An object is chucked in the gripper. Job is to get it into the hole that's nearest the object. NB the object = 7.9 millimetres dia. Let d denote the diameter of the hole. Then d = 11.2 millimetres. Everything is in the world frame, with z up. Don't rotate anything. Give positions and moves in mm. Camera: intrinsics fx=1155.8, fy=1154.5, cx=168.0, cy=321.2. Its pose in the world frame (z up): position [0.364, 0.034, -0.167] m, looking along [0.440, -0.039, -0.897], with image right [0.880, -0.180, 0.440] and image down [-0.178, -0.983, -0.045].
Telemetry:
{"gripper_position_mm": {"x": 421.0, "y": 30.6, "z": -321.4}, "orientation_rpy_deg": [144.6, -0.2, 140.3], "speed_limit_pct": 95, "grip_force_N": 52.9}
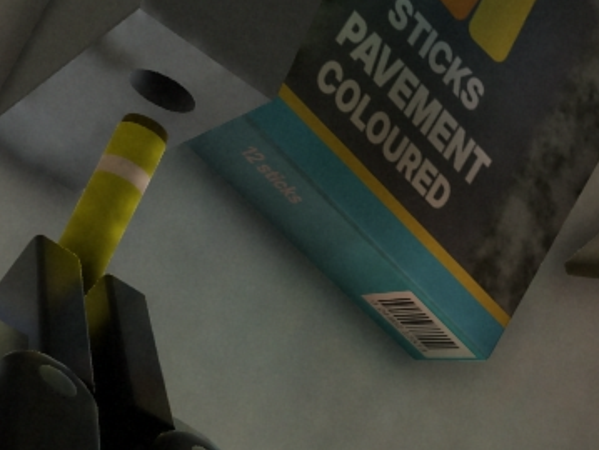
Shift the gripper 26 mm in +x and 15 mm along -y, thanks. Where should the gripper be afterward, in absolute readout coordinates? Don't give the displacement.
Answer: {"x": 447.0, "y": 15.6, "z": -321.4}
